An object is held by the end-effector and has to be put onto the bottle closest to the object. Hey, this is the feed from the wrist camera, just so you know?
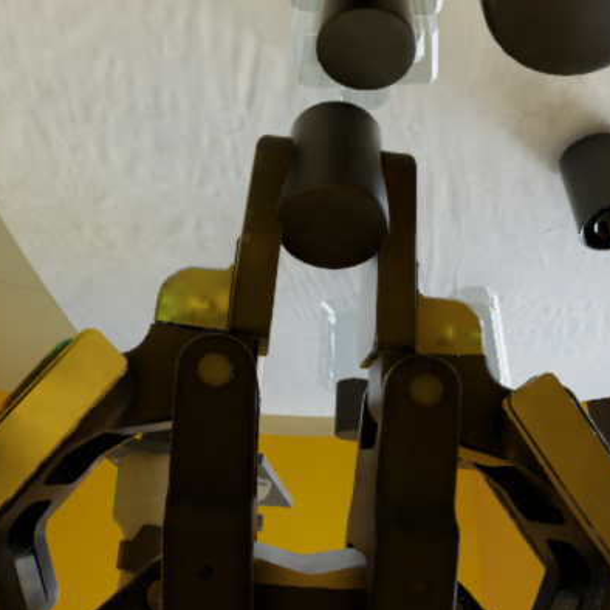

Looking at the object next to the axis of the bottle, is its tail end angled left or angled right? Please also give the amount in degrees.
0.9° right
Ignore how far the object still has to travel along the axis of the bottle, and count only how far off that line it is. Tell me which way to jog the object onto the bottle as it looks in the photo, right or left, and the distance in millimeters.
Right, 6.0 millimeters
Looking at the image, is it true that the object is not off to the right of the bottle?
Yes
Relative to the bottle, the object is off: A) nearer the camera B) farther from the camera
A
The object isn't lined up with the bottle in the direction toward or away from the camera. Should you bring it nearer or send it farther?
Farther
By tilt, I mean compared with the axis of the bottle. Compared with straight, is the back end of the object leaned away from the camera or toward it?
Toward the camera
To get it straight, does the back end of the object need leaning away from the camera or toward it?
Away from the camera
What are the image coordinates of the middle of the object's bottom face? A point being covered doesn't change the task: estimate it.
(335, 141)
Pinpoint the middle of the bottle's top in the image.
(365, 90)
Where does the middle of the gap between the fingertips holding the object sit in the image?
(333, 166)
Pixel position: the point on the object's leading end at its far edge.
(335, 179)
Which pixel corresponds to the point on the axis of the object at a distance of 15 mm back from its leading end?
(333, 186)
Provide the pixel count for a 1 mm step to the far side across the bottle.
3.4
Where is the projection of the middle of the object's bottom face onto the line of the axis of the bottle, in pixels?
(364, 145)
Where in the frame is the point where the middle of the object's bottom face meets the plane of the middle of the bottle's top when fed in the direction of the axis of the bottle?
(339, 86)
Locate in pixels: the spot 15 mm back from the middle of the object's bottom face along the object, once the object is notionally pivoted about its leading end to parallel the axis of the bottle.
(332, 196)
